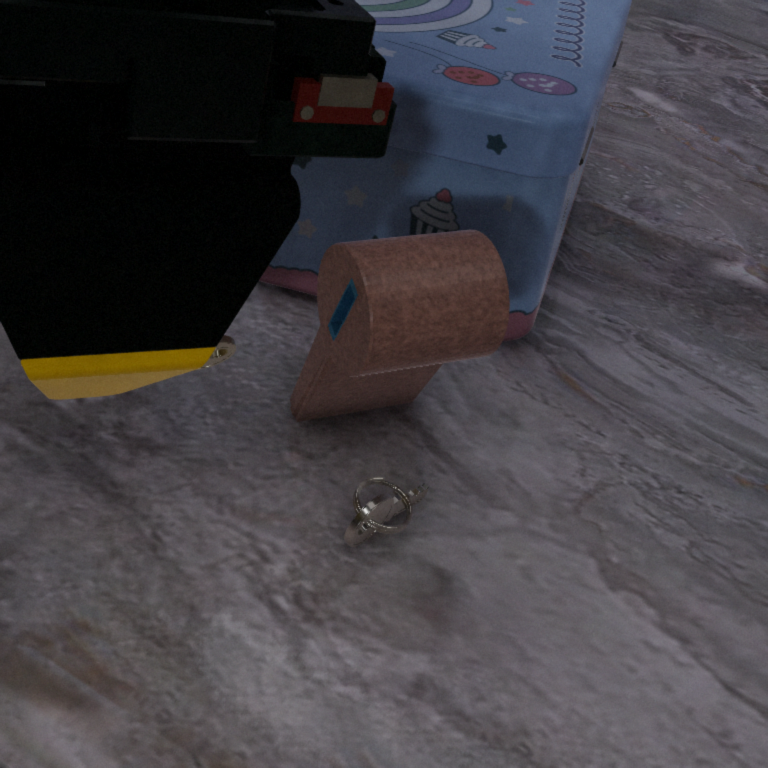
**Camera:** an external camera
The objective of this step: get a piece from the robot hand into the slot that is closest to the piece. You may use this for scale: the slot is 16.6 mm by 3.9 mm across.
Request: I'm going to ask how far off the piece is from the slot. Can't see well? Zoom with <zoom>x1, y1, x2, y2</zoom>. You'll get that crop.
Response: <zoom>180, 240, 370, 430</zoom>
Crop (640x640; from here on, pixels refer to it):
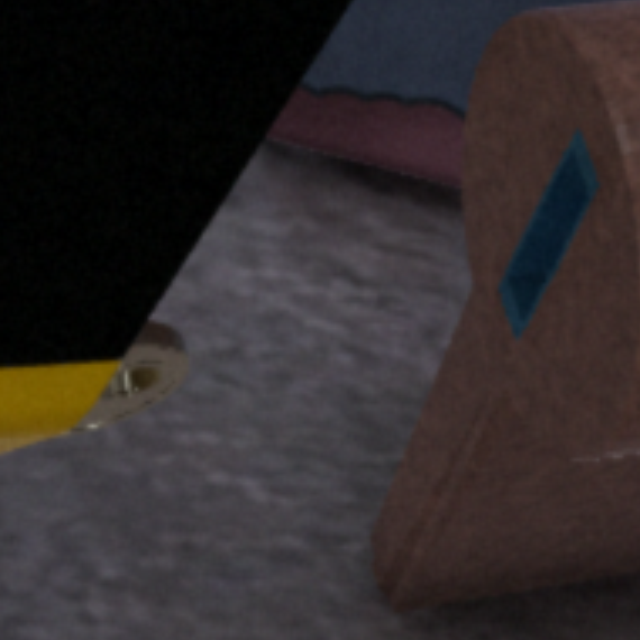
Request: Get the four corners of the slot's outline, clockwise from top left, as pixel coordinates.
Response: [571, 146], [589, 196], [523, 325], [506, 276]
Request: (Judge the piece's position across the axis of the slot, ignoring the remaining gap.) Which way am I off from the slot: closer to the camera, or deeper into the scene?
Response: Deeper into the scene.
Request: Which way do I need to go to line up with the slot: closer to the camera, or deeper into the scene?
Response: Closer to the camera.
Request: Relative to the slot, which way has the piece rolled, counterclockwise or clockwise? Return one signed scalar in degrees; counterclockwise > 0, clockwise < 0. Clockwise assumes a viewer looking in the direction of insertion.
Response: -6
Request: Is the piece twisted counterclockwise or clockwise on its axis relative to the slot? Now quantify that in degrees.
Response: clockwise, 6°
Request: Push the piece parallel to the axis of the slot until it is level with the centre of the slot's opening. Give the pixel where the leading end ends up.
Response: [534, 304]
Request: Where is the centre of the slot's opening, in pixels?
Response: [546, 238]
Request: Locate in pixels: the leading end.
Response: [187, 351]
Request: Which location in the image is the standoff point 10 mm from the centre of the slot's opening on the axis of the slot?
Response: [409, 255]
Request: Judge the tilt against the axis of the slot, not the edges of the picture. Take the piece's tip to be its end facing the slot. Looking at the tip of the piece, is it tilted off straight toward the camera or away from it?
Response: Toward
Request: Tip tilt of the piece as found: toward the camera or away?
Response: As found, the tip is tilted 13° toward the camera.
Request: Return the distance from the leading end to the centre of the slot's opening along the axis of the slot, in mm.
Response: 25.0 mm
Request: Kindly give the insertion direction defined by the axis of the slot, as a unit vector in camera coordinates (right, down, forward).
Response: [0.90, -0.15, 0.41]
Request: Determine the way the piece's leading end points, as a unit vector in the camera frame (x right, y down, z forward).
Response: [0.94, -0.27, 0.18]
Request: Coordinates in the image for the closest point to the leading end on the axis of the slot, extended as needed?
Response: [194, 283]
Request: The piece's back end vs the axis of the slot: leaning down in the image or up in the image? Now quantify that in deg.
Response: down, 8°
